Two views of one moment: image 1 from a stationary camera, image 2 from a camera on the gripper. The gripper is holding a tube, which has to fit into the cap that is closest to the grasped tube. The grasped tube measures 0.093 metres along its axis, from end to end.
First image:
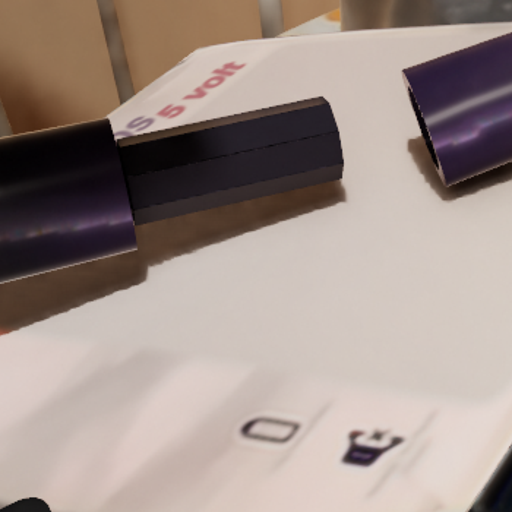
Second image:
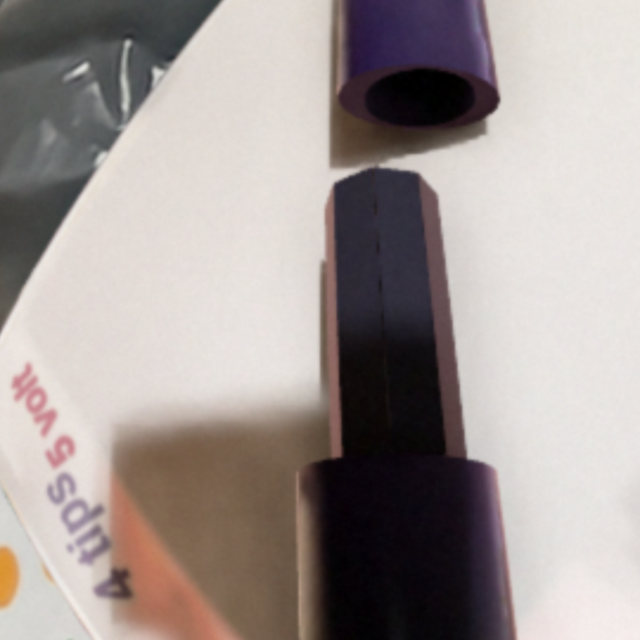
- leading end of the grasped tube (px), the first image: [331, 137]
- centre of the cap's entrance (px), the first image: [423, 127]
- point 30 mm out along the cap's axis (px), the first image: [245, 193]
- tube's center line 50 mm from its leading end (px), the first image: [14, 206]
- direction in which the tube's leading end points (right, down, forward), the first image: [0.93, -0.20, 0.30]
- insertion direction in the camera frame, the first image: [0.93, -0.34, 0.14]
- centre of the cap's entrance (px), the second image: [419, 99]
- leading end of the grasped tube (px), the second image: [380, 201]
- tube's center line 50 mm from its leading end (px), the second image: [410, 637]
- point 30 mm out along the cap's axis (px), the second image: [434, 325]
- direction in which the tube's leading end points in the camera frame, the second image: [-0.07, -0.90, 0.43]
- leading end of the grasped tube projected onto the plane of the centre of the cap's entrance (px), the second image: [377, 102]
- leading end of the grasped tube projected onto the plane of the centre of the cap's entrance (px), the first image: [414, 107]

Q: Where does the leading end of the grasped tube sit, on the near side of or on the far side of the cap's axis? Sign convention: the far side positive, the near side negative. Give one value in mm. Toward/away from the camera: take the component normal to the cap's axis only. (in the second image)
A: 0.3

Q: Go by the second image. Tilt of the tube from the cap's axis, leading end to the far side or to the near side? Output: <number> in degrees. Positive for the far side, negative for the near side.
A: 12.1

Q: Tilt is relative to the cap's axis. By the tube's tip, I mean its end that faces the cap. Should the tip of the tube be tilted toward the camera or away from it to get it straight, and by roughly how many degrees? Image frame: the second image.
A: Toward the camera, 12.1°

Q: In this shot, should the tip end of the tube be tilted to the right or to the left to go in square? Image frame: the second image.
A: It should be tilted to the right.

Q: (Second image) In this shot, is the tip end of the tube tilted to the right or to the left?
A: It's tilted to the left.
